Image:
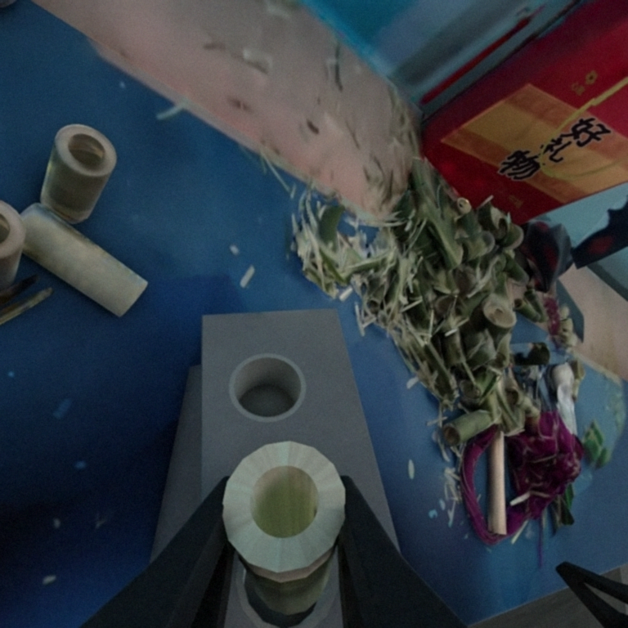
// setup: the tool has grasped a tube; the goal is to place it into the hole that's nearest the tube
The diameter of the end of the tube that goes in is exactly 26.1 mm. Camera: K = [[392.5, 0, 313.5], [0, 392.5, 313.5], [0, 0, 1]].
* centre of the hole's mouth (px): x=288, y=571
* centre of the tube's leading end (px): x=290, y=566
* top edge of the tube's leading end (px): x=292, y=524
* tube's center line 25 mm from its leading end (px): x=288, y=546
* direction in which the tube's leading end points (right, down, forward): [-0.02, 0.69, 0.72]
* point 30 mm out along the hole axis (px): x=295, y=559

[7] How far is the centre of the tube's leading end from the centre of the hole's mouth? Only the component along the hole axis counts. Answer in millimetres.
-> Hard to tell when looking along the axis: probably 0 to 14 mm. A side view would help.
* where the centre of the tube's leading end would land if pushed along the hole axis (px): x=288, y=570
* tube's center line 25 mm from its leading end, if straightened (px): x=297, y=555
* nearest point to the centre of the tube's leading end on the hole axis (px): x=290, y=567

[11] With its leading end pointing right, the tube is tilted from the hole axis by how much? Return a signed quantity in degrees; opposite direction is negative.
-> 6

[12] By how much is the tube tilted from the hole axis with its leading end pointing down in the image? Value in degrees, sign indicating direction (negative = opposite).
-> 5
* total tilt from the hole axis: 8 deg
